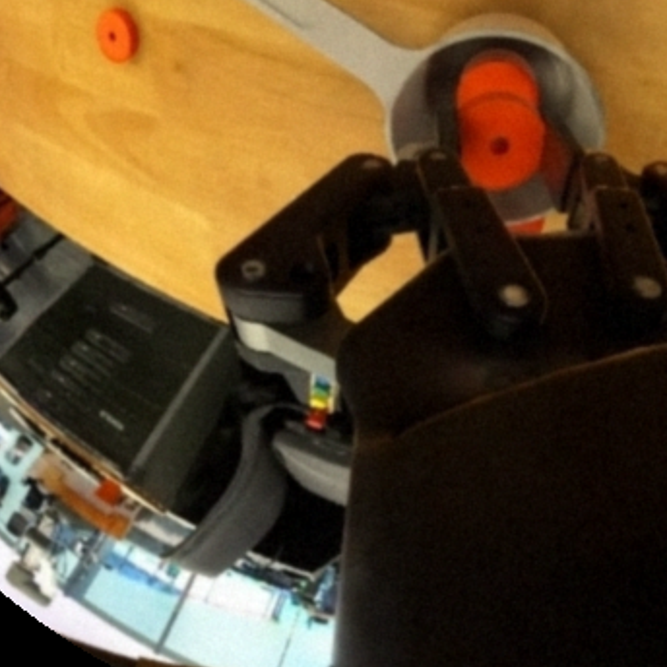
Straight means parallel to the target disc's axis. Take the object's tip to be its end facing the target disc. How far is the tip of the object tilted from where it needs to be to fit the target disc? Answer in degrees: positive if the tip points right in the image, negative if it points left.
-10.1°
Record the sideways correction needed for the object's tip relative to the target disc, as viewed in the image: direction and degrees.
Right, 10.1°
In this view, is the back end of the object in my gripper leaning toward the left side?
No
